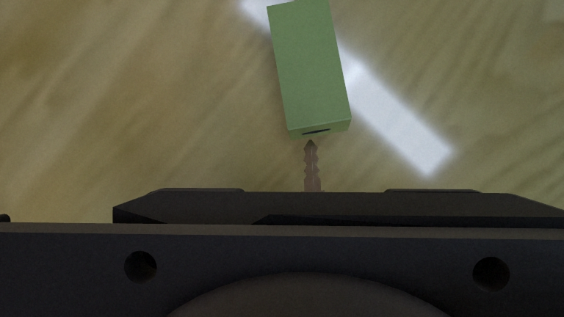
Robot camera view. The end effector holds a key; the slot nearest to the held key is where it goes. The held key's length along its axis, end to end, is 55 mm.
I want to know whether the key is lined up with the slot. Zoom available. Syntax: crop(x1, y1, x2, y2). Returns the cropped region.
crop(260, 120, 360, 220)
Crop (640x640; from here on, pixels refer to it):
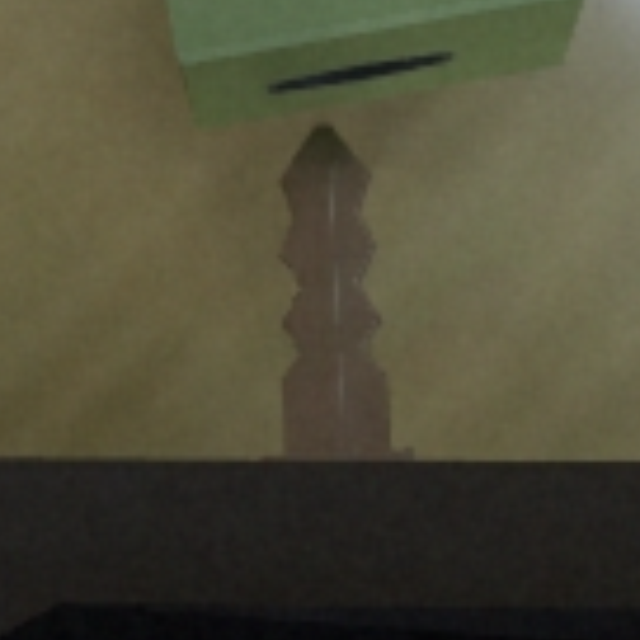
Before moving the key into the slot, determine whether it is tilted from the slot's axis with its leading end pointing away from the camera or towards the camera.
Away
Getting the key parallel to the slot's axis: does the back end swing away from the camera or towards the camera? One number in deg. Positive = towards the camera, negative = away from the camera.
-7
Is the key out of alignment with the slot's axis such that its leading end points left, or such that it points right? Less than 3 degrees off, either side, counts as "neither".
Right
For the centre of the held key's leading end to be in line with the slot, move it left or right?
Right
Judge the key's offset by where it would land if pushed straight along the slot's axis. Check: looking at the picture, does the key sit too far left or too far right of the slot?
Too far left
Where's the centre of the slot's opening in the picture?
(360, 73)
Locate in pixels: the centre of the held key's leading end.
(322, 127)
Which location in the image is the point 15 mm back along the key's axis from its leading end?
(335, 397)
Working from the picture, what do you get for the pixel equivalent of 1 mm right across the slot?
18.5
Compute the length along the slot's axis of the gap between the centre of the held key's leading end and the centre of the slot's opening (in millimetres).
2.6 mm
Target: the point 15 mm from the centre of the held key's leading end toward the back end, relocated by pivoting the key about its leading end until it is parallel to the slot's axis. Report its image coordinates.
(372, 399)
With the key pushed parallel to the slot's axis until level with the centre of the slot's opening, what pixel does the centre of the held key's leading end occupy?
(314, 81)
